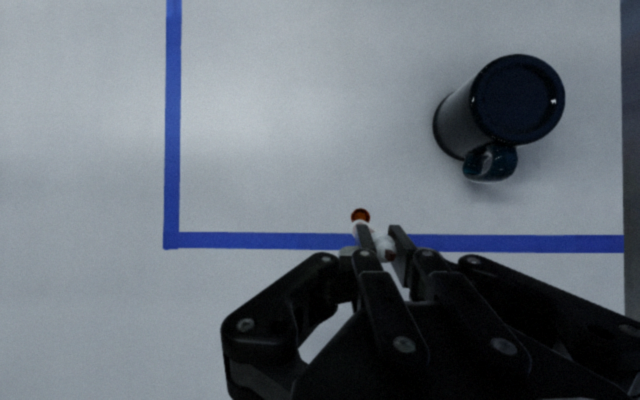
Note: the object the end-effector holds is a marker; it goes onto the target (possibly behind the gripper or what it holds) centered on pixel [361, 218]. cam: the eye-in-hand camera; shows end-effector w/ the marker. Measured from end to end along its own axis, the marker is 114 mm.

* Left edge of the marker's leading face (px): (350, 228)

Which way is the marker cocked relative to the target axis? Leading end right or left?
Left

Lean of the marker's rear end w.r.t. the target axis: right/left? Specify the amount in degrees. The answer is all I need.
2.7 degrees right

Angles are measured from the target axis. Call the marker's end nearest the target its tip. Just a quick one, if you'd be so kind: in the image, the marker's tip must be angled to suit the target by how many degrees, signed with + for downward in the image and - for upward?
+1.5°
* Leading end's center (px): (359, 228)
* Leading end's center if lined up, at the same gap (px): (361, 218)
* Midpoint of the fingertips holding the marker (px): (376, 239)

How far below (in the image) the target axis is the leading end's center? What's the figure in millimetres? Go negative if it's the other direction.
+10

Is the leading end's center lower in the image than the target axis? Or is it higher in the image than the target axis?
Lower

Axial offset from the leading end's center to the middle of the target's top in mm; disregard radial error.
Hard to tell when looking along the axis: roughly 0 to 12 mm. A look from the side would help.
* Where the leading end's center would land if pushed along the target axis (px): (359, 228)

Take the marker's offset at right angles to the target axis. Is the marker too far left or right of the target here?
left

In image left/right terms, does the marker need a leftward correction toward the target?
No
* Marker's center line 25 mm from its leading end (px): (364, 232)
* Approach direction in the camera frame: [0.06, 0.01, 1.00]
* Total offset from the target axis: 10 mm
